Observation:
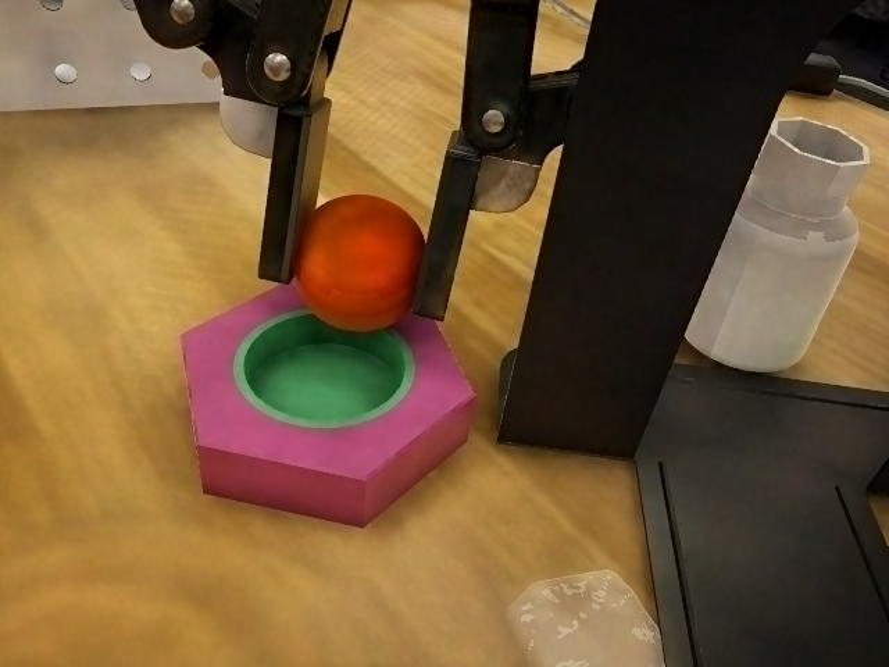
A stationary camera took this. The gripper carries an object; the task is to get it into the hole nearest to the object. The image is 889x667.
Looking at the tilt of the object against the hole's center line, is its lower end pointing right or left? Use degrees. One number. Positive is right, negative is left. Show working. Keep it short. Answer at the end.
Lower end at (360, 274)
10 mm back along its center line: (360, 252)
If it were straight, that would be at (362, 238)
The difference has a component of 1.9 px left
At about 4.54 px/mm, that's 1.9 / 4.54 = 0.4 mm
Its upper end leans asin(0.4 / 10) = 2° that way, so its lower end points right
=> 2

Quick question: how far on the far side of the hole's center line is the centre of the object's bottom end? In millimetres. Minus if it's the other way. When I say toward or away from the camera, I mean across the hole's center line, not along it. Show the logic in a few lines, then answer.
Lower end at (360, 274), hole at (325, 362)
Gap along the axis ≈ 11.1 mm
Pushed straight in, it lands at (359, 312)
Its miss has a component of 50.9 px away from the camera
Scale that way ≈ 2.78 px/mm
Offset = 50.9 / 2.78 = 18.3 mm
=> 18.3

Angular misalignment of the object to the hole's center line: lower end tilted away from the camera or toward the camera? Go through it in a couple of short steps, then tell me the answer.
If it were straight, the object would be seen about 55° from end-on
It's seen about 29° from end-on
Its upper end leans 55 - 29 = 26° toward the camera, so its lower end points away from the camera
=> Away
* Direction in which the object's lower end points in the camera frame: [-0.09, 0.41, 0.91]
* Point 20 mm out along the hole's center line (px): (326, 289)
